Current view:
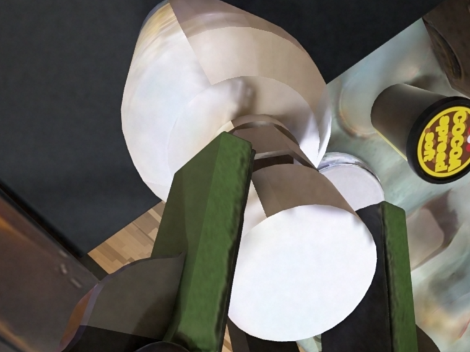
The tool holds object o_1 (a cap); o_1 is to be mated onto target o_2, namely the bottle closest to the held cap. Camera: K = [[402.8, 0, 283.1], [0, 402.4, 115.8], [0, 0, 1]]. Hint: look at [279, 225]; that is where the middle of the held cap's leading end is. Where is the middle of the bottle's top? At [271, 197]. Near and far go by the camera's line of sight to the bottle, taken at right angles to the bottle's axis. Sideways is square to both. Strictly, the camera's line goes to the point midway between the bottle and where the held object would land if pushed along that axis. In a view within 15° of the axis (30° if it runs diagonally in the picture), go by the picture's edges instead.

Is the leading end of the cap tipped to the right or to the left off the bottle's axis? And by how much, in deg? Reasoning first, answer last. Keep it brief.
Leading end at [279, 225]
20 mm back along its center line: [304, 281]
If it were straight, that would be at [307, 282]
The difference has a component of 2.7 px to the left
At about 5.07 px/mm, that's 2.7 / 5.07 = 0.5 mm
Its rear end leans asin(0.5 / 20) = 1° that way, so its leading end points to the right
Answer: Right, 1°

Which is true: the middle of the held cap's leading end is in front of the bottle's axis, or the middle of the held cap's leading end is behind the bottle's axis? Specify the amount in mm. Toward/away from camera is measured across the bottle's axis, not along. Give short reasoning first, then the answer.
Leading end at [279, 225], bottle at [271, 197]
Gap along the axis ≈ 6.2 mm
Pushed straight on, it lands at [272, 211]
Its miss has a component of 13.0 px away from the viewer
Scale that way ≈ 3.24 px/mm
Offset = 13.0 / 3.24 = 4.0 mm
Answer: Behind, 4.0 mm

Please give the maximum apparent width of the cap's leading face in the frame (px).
136 px

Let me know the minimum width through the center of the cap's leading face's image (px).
111 px

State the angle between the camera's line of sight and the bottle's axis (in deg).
34°

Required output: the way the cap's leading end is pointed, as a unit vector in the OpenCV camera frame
[-0.26, -0.32, 0.91]

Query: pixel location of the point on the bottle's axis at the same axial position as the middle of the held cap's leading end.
[278, 210]
